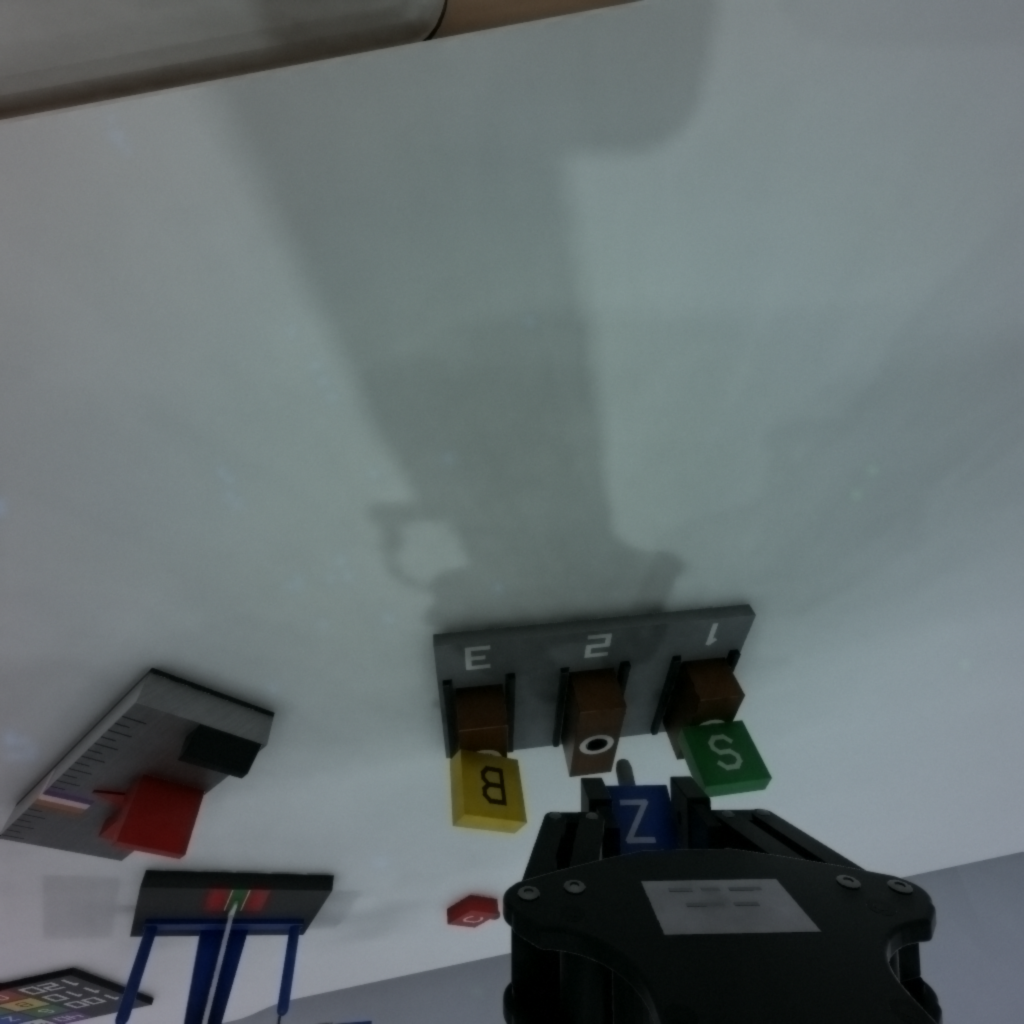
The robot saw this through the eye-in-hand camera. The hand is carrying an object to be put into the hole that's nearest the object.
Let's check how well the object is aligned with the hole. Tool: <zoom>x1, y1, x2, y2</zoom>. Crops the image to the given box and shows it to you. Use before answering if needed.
<zoom>540, 690, 730, 880</zoom>
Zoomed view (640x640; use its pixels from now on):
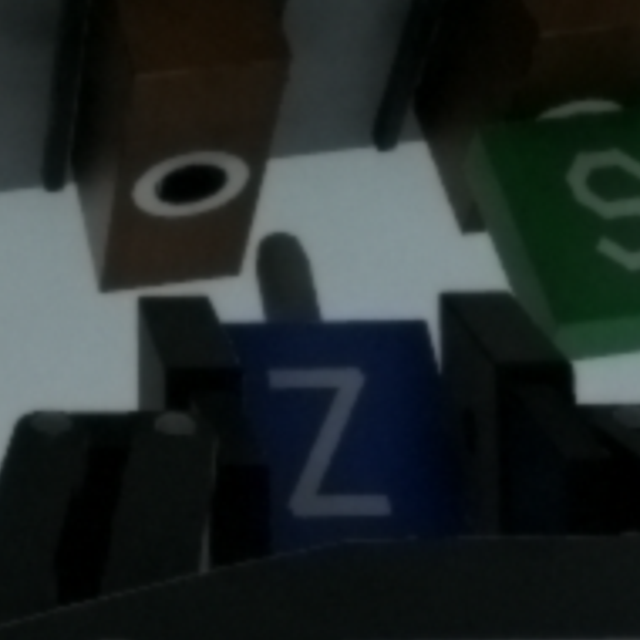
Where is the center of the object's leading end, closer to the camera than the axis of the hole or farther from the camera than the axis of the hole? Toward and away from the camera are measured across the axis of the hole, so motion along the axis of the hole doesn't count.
Closer
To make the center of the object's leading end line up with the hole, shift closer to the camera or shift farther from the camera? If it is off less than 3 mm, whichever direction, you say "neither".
Farther
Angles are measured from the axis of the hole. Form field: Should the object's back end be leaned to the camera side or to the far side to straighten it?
The back end should be leaned 3° to the far side.
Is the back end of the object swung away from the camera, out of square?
No
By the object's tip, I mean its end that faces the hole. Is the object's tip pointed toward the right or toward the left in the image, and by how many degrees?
Toward the right, 6°
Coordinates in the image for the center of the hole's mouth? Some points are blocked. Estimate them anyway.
(190, 184)
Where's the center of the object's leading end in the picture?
(277, 241)
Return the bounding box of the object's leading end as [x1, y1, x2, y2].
[254, 228, 301, 253]
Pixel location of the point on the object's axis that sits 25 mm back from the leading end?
(324, 482)
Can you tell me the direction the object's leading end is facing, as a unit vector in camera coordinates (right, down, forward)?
[-0.02, -0.59, 0.81]
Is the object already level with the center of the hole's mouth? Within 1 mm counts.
No
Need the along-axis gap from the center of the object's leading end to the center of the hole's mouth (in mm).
12.6 mm
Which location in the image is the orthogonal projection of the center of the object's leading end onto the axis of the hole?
(219, 288)
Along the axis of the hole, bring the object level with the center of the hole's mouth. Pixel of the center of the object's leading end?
(245, 136)
